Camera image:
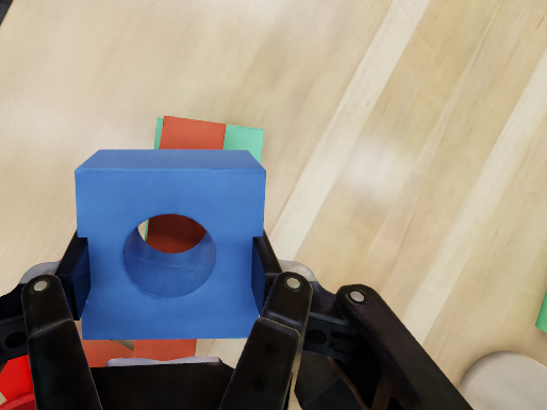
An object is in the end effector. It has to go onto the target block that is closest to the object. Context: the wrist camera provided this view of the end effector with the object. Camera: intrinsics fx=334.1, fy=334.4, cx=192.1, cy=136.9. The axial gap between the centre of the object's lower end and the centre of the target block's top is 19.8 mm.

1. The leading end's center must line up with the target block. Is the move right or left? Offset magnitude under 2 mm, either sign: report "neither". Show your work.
Leading end at (173, 220), target block at (177, 247)
Gap along the axis ≈ 19.8 mm
Pushed straight on, it lands at (174, 210)
Its miss has a component of 4.4 px left
Scale that way ≈ 1.73 px/mm
Offset = 4.4 / 1.73 = 2.5 mm
Final answer: Right
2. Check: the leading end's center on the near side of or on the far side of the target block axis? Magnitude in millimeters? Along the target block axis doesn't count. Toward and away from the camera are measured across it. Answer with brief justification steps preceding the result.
Leading end at (173, 220), target block at (177, 247)
Gap along the axis ≈ 19.8 mm
Pushed straight on, it lands at (174, 210)
Its miss has a component of 36.9 px to the near side
Scale that way ≈ 1.71 px/mm
Offset = 36.9 / 1.71 = 21.6 mm
Final answer: Near side, 21.6 mm
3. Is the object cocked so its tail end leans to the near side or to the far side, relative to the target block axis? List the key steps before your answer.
Leading end at (173, 220)
30 mm back along its center line: (172, 249)
If it were straight, that would be at (172, 240)
The difference has a component of 9.2 px to the far side
At about 2.3 px/mm, that's 9.2 / 2.3 = 4.0 mm
Its tail end leans asin(4.0 / 30) = 8° that way, so its leading end points to the near side
Final answer: Far side
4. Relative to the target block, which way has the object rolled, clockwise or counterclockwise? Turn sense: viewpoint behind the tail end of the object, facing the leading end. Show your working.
Across its leading end, its midline runs from (100, 220) to (245, 220)
Matched to the target block, that would run from (100, 211) to (244, 228)
So it's rolled about 7° counterclockwise
Final answer: Counterclockwise
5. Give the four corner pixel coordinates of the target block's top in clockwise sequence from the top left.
(161, 115), (226, 123), (193, 374), (129, 368)
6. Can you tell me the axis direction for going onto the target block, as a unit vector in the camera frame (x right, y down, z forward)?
[-0.04, -0.04, 1.00]
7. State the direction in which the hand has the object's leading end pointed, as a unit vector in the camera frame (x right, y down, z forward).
[-0.03, -0.17, 0.98]
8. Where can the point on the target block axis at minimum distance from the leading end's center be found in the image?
(177, 261)
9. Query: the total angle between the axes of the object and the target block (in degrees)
8°
